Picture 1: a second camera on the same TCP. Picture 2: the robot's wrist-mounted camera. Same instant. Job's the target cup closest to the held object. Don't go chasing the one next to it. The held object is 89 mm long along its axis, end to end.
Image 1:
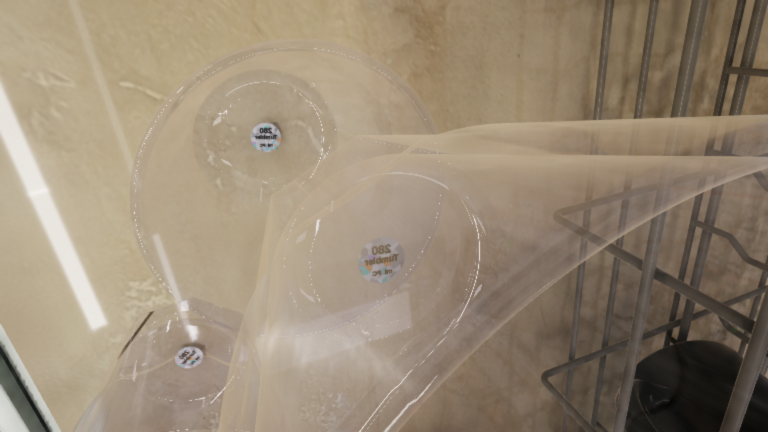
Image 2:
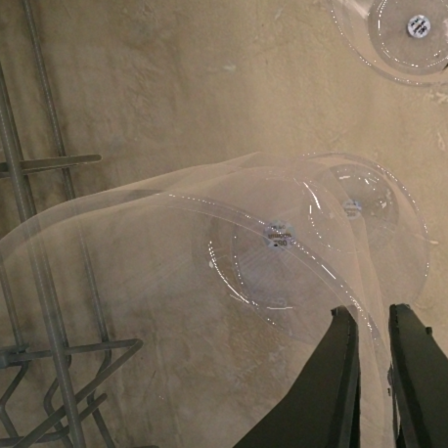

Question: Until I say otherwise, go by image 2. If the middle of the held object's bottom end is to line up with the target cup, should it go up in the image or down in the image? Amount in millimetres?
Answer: Down, 11 mm

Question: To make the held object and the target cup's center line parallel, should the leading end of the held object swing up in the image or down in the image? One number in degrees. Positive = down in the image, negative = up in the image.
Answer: 6

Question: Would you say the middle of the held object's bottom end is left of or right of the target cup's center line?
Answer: Left

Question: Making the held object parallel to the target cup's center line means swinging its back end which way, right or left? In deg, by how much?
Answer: Left, 2°

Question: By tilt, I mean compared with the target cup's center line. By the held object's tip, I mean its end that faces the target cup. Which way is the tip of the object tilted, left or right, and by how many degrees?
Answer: Left, 2 degrees
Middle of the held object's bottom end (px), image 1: (378, 256)
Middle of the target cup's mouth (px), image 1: (308, 207)
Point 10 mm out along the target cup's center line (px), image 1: (316, 221)
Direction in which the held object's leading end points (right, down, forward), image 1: [-0.32, -0.26, 0.91]
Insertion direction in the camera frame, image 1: [-0.36, -0.36, 0.86]
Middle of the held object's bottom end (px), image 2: (281, 232)
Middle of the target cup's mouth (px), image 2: (328, 252)
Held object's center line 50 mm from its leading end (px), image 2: (238, 300)
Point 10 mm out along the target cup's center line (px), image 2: (323, 259)
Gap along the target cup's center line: 11 mm
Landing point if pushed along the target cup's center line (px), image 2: (288, 225)
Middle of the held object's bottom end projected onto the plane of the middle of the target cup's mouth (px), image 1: (364, 238)

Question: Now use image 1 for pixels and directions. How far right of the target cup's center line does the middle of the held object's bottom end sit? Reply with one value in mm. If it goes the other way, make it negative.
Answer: 15

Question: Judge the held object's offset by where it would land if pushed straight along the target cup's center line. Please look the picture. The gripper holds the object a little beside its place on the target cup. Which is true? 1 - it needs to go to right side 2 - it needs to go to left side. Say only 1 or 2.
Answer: 2
